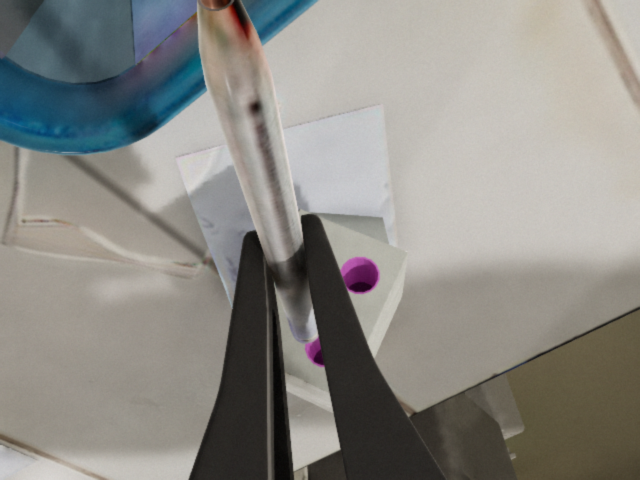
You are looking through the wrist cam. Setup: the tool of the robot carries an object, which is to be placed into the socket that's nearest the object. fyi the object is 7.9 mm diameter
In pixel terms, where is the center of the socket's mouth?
(325, 346)

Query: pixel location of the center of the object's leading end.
(305, 329)

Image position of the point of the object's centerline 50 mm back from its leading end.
(287, 259)

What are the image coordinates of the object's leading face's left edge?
(291, 330)

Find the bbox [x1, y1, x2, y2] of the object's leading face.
[291, 316, 320, 343]

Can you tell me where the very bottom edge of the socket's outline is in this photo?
(325, 365)

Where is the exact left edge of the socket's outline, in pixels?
(306, 346)

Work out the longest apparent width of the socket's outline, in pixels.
38 px

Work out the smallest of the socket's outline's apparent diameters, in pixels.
37 px

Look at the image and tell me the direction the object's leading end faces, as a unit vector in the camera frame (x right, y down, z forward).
[0.06, 0.41, 0.91]

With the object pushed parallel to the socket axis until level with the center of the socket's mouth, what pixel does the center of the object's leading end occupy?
(316, 359)

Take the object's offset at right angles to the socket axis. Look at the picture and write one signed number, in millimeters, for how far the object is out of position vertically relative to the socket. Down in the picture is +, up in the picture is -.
+4.3 mm

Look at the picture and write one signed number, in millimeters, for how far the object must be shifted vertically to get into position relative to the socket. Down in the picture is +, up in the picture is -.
-4.3 mm

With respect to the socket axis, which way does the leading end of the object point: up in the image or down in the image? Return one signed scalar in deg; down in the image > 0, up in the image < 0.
1

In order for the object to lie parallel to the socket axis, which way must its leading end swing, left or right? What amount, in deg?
right, 1°

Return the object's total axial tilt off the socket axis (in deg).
1°
